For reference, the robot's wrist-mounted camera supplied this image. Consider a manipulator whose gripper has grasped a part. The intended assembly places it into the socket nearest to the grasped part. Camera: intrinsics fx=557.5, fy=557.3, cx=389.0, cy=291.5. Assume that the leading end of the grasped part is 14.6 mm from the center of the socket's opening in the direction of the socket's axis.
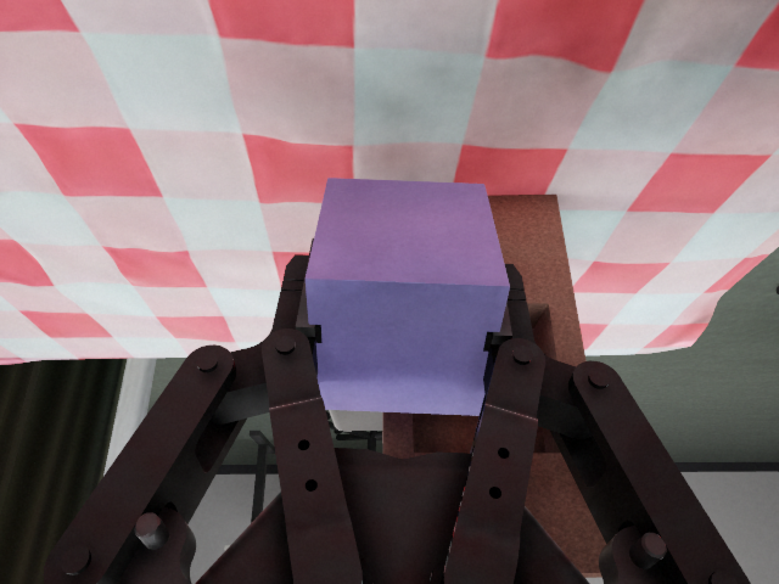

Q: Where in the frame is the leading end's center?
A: (398, 352)

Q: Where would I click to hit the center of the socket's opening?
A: (485, 373)

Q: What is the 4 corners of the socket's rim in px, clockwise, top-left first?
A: (409, 303), (548, 303), (571, 452), (413, 453)

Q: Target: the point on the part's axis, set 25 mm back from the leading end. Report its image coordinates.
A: (402, 295)

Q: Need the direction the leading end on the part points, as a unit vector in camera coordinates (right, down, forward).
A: [-0.04, 0.78, 0.63]

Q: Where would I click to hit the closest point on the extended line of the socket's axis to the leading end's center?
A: (492, 359)

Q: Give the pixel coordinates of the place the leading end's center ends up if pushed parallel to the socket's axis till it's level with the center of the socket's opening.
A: (397, 366)

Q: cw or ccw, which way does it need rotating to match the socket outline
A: ccw

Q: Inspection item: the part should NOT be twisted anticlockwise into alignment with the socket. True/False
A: False

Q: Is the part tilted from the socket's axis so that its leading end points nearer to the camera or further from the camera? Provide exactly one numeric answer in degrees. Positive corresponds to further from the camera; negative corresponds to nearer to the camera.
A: -23

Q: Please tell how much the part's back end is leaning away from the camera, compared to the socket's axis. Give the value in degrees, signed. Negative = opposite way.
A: 23

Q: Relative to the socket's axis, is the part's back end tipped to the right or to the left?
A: left

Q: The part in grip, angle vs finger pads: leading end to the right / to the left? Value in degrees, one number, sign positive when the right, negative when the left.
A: 0

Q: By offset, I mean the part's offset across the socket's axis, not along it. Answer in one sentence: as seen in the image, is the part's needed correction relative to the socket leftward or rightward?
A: Its needed correction is rightward.

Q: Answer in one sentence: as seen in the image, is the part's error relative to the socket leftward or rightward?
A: Its error is leftward.
